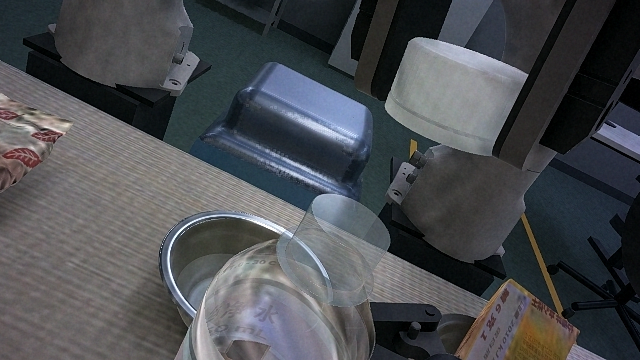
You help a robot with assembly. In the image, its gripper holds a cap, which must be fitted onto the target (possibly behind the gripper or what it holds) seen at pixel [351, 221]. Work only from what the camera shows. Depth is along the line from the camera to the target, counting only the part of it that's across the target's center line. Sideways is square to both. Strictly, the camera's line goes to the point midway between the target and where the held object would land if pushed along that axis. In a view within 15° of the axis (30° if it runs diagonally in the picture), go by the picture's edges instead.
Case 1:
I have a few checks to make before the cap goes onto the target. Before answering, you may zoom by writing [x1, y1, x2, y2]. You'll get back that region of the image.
[270, 10, 610, 350]
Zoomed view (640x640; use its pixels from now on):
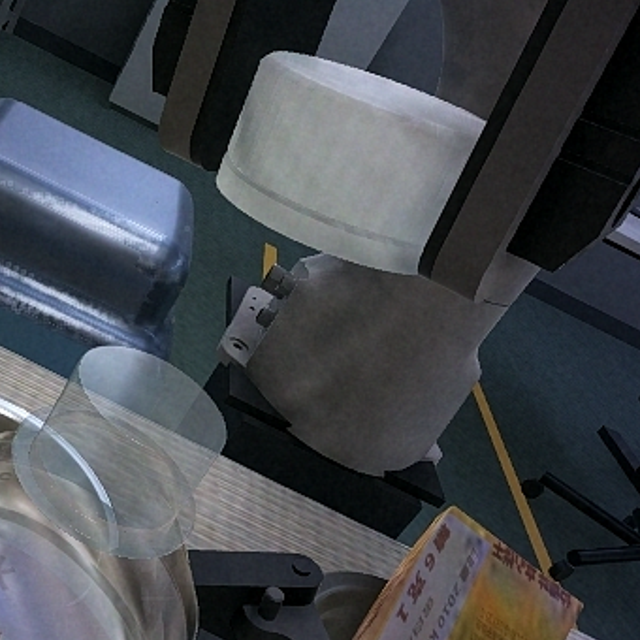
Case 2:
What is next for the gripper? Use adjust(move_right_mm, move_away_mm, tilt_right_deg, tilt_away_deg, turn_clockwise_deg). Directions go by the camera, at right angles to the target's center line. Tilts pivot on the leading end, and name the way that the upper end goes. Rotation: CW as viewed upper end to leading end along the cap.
adjust(-7.2, 2.8, 9, 0, 0)
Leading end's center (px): (331, 218)
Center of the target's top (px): (153, 398)
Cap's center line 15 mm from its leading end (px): (381, 103)
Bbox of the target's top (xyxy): [77, 344, 228, 459]
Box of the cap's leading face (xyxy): [216, 168, 448, 276]
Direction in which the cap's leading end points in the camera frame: [-0.28, 0.85, 0.44]
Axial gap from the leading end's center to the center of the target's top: 37.5 mm
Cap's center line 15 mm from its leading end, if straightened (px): (400, 111)
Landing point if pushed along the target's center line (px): (189, 433)
